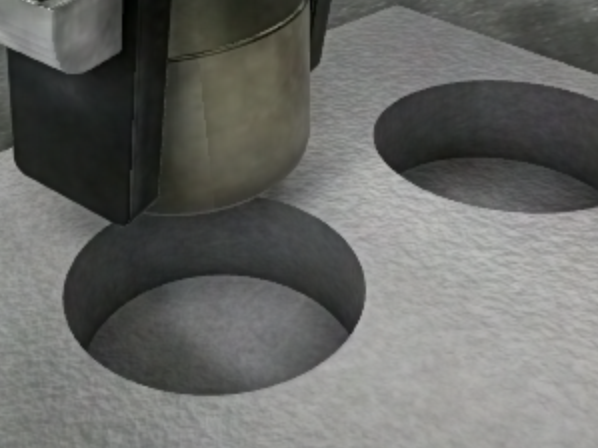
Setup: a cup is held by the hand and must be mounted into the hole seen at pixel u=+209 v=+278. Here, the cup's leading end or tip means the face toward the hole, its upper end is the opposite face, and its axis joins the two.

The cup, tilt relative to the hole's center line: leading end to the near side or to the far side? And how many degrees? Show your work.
If it were straight, the cup would be seen about 58° from end-on
It's seen about 58° from end-on
Its upper end leans 58 - 58 = 0°
Answer: 0 degrees
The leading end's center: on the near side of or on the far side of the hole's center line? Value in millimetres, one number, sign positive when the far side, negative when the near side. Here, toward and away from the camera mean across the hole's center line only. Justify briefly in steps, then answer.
Leading end at (187, 157), hole at (209, 278)
Gap along the axis ≈ 4.2 mm
Pushed straight in, it lands at (189, 178)
Its miss has a component of 101.3 px to the far side
Scale that way ≈ 3.9 px/mm
Offset = 101.3 / 3.9 = 26.0 mm
Answer: +26.0
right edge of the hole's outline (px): (361, 267)
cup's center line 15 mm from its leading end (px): (177, 76)
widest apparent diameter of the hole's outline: 302 px
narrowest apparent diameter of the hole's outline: 201 px
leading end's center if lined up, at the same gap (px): (207, 255)
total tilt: 1 degree
